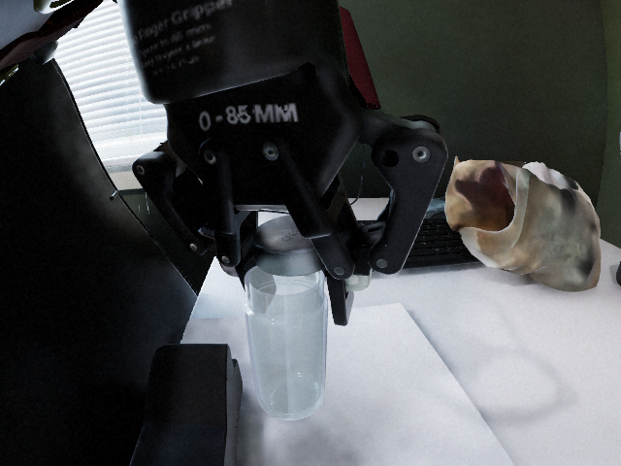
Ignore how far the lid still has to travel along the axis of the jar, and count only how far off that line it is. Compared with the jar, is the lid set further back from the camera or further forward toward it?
Further back
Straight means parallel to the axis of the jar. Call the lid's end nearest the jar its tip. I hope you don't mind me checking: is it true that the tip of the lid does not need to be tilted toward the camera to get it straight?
No
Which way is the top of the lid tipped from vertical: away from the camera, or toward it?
toward
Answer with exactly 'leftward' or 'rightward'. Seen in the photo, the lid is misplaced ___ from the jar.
rightward
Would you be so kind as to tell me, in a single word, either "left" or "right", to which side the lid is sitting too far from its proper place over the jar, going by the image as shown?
right
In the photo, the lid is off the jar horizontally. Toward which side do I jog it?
The left side
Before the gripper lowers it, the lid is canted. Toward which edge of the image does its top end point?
Left
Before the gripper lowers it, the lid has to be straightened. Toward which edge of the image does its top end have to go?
Right
